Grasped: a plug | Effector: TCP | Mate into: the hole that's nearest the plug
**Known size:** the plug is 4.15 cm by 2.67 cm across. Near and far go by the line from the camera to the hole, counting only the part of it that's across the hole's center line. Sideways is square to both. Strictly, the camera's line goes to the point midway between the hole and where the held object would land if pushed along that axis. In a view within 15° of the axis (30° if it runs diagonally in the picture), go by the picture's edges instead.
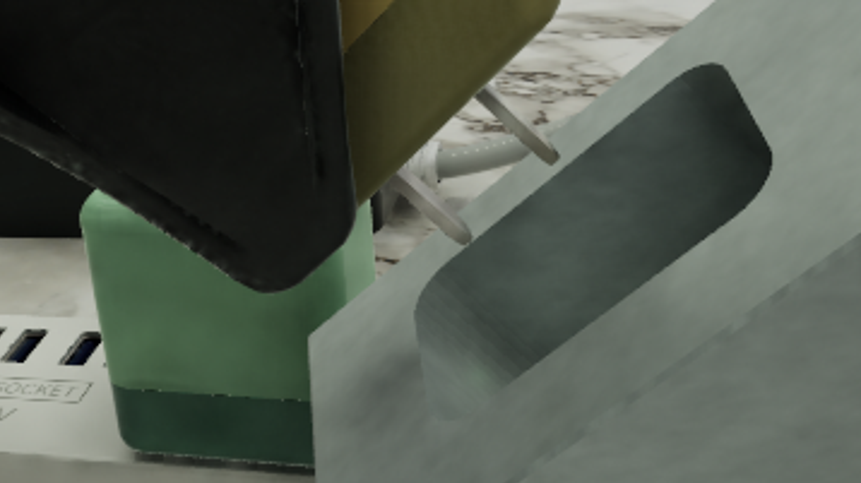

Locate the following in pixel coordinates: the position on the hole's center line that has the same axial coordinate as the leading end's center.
(525, 197)
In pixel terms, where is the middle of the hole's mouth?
(573, 242)
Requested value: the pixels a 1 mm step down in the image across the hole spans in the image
9.3
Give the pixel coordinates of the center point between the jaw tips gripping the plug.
(359, 122)
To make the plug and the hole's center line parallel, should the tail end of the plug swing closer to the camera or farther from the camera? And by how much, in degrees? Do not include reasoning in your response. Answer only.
2° closer
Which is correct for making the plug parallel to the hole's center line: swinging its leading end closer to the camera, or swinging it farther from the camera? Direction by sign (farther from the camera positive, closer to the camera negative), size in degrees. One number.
2
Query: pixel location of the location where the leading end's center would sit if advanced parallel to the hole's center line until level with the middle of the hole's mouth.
(557, 241)
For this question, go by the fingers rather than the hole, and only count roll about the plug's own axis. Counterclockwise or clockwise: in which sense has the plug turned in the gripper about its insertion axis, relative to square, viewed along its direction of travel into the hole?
Counterclockwise
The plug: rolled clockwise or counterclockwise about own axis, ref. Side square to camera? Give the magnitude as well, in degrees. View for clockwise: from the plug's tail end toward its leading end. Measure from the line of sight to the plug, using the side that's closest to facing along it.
9° clockwise
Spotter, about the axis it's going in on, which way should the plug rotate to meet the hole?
Clockwise
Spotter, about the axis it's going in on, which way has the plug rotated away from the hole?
Counterclockwise
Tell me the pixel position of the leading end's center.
(509, 197)
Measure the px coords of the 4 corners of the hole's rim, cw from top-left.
(410, 291), (713, 46), (787, 178), (432, 440)
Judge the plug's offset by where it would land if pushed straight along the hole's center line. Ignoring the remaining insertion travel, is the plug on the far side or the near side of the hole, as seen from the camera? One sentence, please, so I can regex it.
It is on the far side.
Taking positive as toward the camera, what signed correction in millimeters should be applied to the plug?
+2.7 mm
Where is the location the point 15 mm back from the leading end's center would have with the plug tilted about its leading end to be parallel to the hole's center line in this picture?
(417, 113)
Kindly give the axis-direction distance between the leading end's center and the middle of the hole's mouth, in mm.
8.3
